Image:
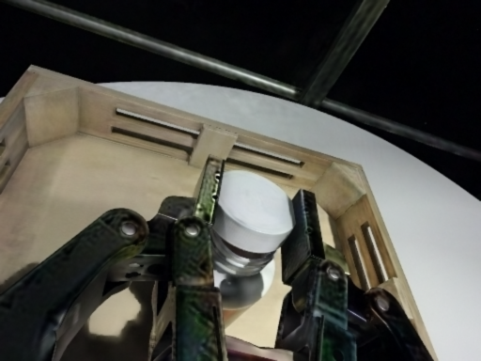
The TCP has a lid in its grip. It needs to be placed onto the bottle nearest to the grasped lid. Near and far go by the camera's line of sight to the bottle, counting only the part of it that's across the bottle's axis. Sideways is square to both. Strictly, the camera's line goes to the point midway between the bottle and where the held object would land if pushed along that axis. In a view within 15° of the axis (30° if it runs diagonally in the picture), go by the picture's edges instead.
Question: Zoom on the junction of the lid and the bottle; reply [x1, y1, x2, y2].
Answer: [140, 130, 310, 300]
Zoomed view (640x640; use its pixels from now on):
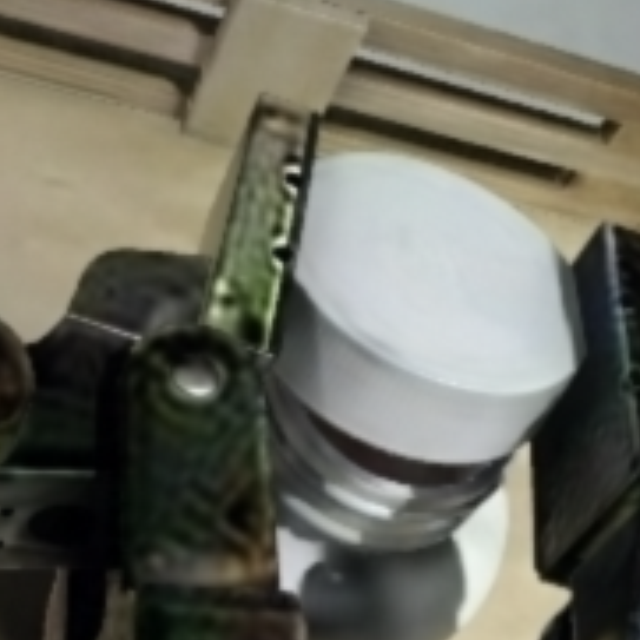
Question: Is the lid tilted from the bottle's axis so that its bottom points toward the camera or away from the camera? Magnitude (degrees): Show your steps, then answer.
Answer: If it were straight, the lid would be seen about 42° from end-on
It's seen about 52° from end-on
Its rear end leans 52 - 42 = 10° away from the camera, so its bottom points toward the camera
So: toward, 10°
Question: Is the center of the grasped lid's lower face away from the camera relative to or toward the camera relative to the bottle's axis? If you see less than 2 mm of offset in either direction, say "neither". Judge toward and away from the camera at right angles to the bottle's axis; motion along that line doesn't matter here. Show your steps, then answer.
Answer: Bottom at (398, 330), bottle at (403, 371)
Gap along the axis ≈ 11.1 mm
Pushed straight on, it lands at (363, 378)
Its miss has a component of 29.7 px toward the camera
Scale that way ≈ 6.14 px/mm
Offset = 29.7 / 6.14 = 4.8 mm
So: toward
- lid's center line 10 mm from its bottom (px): (431, 269)
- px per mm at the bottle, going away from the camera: 6.0
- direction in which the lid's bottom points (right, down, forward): [-0.38, 0.76, 0.54]
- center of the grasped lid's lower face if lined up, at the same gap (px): (439, 324)
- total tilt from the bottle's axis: 12°
